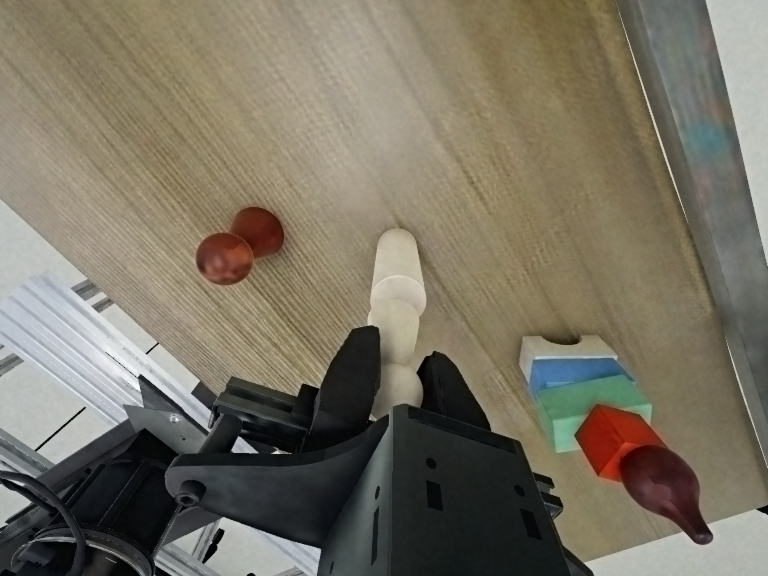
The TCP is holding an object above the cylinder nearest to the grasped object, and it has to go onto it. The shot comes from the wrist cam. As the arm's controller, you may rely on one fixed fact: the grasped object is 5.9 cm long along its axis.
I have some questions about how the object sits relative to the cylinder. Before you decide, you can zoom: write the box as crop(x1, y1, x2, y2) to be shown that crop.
crop(280, 210, 490, 420)
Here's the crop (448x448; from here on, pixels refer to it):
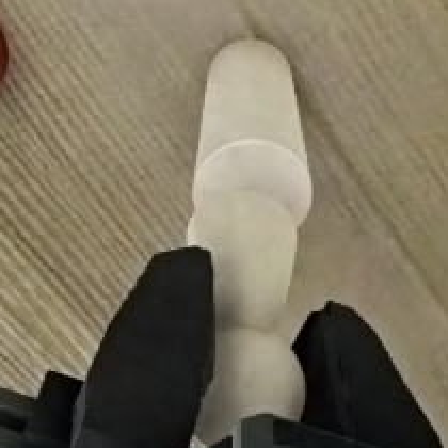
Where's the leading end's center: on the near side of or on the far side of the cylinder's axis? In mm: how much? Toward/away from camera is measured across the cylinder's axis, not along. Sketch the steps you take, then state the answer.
Leading end at (241, 235), cylinder at (252, 197)
Gap along the axis ≈ 19.0 mm
Pushed straight on, it lands at (242, 196)
Its miss has a component of 0.9 px to the near side
Scale that way ≈ 3.66 px/mm
Offset = 0.9 / 3.66 = 0.2 mm
Answer: near side, 0.2 mm
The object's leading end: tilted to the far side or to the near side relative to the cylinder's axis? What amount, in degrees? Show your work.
Leading end at (241, 235)
50 mm back along its center line: (241, 395)
If it were straight, that would be at (241, 393)
The difference has a component of 1.5 px to the far side
At about 4.87 px/mm, that's 1.5 / 4.87 = 0.3 mm
Its tail end leans asin(0.3 / 50) = 0° that way
Answer: 0 deg
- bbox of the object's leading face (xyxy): [187, 187, 296, 281]
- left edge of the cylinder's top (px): (192, 197)
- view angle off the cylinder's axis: 27 deg
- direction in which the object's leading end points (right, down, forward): [0.03, -0.43, 0.90]
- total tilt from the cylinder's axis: 0 deg
